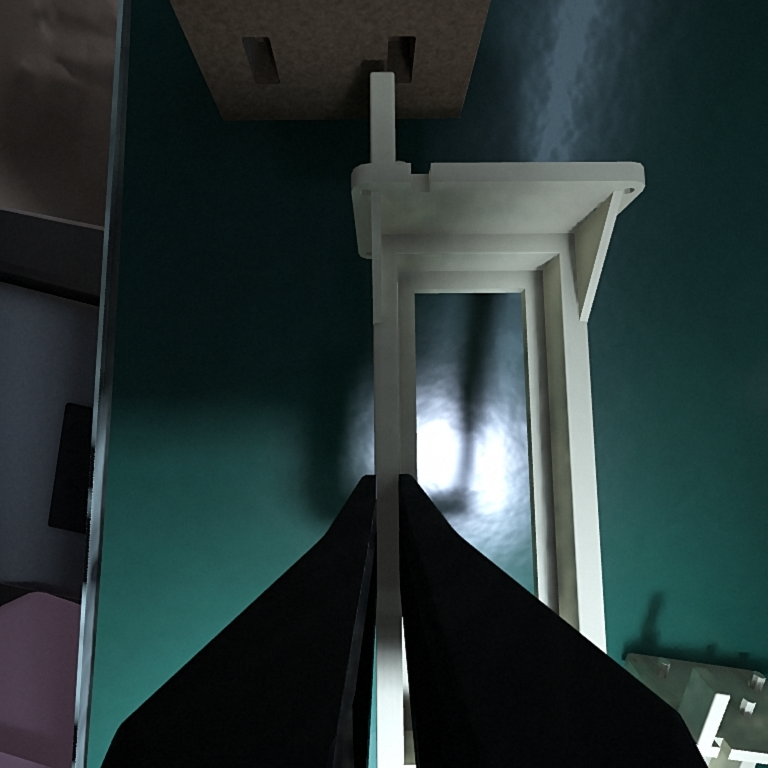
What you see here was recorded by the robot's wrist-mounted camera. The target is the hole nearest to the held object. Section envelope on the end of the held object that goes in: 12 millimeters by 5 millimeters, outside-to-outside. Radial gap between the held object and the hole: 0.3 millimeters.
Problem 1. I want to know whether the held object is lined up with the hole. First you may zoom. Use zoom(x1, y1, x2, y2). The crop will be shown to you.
zoom(220, 0, 570, 350)
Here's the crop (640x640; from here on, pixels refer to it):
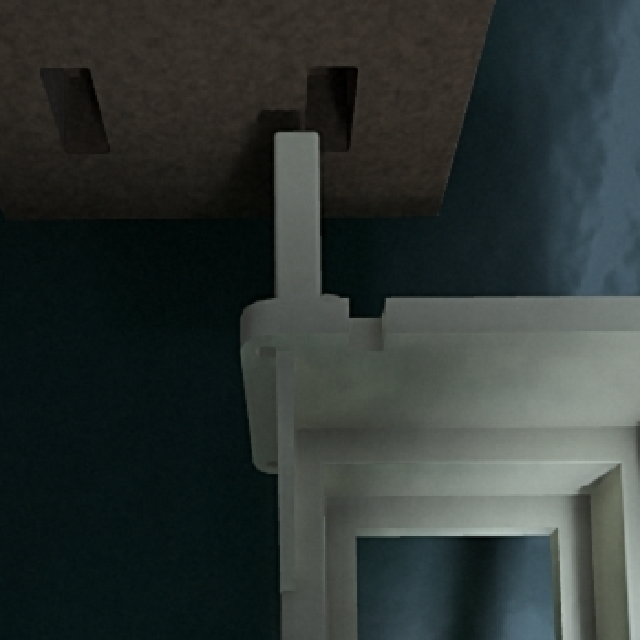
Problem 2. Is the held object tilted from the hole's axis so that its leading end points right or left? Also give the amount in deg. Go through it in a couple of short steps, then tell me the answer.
Leading end at [296, 167]
50 mm back along its center line: [300, 582]
If it were straight, that would be at [309, 580]
The difference has a component of 9.2 px left
At about 9.04 px/mm, that's 9.2 / 9.04 = 1.0 mm
Its back end leans asin(1.0 / 50) = 1° that way, so its leading end points right
Final answer: 1° right
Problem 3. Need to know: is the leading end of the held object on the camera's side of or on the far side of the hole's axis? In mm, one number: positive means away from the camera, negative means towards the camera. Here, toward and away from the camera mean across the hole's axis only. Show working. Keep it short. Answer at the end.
Leading end at [296, 167], hole at [330, 111]
Gap along the axis ≈ 5.7 mm
Pushed straight in, it lands at [294, 123]
Its miss has a component of 9.8 px away from the camera
Scale that way ≈ 6.66 px/mm
Offset = 9.8 / 6.66 = 1.5 mm
Final answer: 1.5
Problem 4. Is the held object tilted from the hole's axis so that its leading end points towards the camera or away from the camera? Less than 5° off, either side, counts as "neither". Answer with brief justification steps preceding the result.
If it were straight, the held object would be seen about 51° from end-on
It's seen about 52° from end-on
Its back end leans 52 - 51 = 1° away from the camera, so its leading end points towards the camera
Final answer: neither
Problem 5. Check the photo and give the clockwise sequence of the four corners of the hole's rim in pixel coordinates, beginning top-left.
[307, 66], [358, 66], [349, 151], [304, 152]
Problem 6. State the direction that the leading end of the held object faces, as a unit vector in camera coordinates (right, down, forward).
[-0.01, -0.99, 0.12]
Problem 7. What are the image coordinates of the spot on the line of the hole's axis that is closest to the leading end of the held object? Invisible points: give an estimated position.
[331, 155]
